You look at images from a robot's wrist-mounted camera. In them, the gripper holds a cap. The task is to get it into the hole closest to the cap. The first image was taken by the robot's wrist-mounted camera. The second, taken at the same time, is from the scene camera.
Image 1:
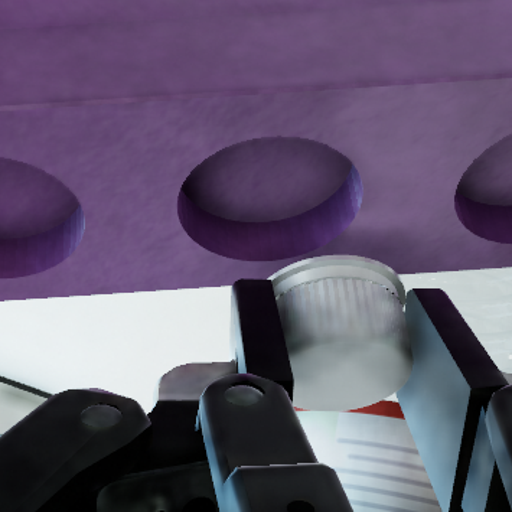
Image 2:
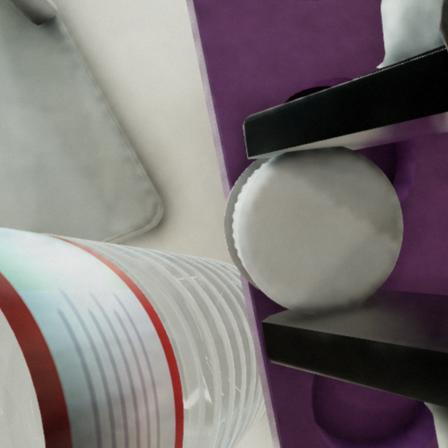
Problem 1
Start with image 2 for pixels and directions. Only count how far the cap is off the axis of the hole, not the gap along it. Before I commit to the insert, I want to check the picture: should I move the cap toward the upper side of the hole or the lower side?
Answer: Move it toward the upper side in the picture.
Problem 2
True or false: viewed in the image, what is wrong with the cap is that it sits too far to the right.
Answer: False
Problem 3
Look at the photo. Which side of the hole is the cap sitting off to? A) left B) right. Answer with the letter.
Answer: A
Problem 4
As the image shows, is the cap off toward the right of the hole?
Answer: No
